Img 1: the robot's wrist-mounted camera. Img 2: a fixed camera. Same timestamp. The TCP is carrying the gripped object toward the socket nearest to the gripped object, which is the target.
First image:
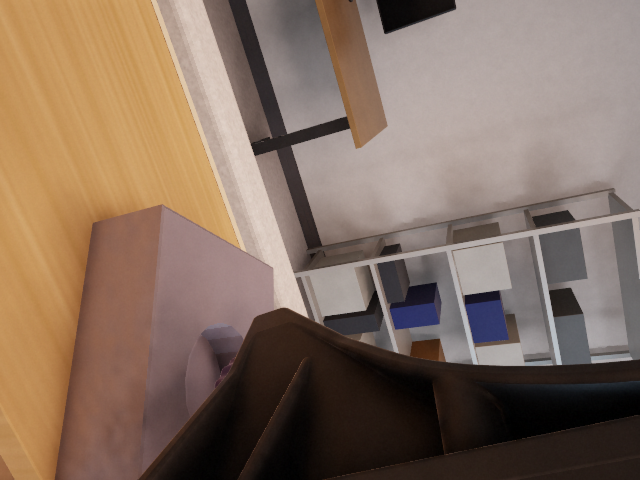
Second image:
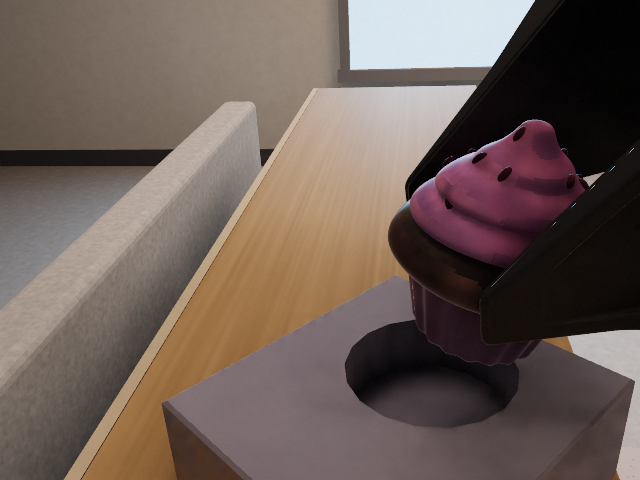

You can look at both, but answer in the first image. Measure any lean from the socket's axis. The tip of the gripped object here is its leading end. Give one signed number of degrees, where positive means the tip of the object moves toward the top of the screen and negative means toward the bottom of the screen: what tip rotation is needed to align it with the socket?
-4
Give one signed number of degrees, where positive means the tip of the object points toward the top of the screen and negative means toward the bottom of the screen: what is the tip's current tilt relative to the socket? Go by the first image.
4
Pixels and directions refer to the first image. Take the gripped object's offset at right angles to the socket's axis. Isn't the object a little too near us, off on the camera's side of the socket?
Yes
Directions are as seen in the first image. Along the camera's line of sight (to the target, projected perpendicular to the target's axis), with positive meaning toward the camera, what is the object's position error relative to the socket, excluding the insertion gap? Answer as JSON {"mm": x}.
{"mm": 8.4}
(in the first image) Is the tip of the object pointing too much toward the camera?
No
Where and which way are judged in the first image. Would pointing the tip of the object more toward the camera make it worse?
No
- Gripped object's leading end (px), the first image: (241, 400)
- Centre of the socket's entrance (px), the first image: (224, 383)
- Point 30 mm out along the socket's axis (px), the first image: (294, 377)
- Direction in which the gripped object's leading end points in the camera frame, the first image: [-0.84, 0.17, 0.52]
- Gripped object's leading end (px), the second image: (472, 327)
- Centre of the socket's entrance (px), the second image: (430, 367)
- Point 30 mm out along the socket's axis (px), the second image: (433, 270)
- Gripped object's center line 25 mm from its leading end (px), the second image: (497, 245)
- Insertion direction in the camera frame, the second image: [0.05, 0.90, 0.44]
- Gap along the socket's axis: 13.0 mm
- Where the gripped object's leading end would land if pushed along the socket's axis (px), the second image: (469, 367)
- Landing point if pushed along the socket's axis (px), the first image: (211, 403)
